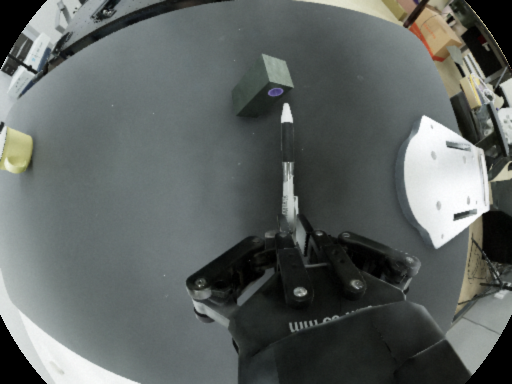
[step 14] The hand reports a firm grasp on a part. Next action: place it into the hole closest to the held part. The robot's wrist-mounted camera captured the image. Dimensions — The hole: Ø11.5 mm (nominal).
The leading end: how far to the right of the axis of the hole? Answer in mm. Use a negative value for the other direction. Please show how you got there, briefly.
Leading end at (286, 103), hole at (275, 92)
Gap along the axis ≈ 14.4 mm
Pushed straight in, it lands at (282, 90)
Its miss has a component of 7.1 px to the right
Scale that way ≈ 1.08 px/mm
Offset = 7.1 / 1.08 = 6.6 mm
Final answer: 6.6
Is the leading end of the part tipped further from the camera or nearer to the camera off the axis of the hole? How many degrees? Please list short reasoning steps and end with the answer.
If it were straight, the part would be seen about 63° from end-on
It's seen about 69° from end-on
Its rear end leans 69 - 63 = 6° further from the camera, so its leading end points nearer to the camera
Final answer: Nearer, 6°
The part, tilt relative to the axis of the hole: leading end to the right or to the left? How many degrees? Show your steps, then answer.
Leading end at (286, 103)
50 mm back along its center line: (288, 158)
If it were straight, that would be at (299, 156)
The difference has a component of 11.3 px to the left
At about 1.18 px/mm, that's 11.3 / 1.18 = 9.6 mm
Its rear end leans asin(9.6 / 50) = 11° that way, so its leading end points to the right
Final answer: Right, 11°
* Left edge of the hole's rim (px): (269, 93)
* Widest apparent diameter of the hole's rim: 12 px
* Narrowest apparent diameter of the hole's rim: 6 px
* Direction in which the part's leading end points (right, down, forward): [-0.01, -1.00, -0.09]
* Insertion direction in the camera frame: [-0.17, -0.98, 0.07]
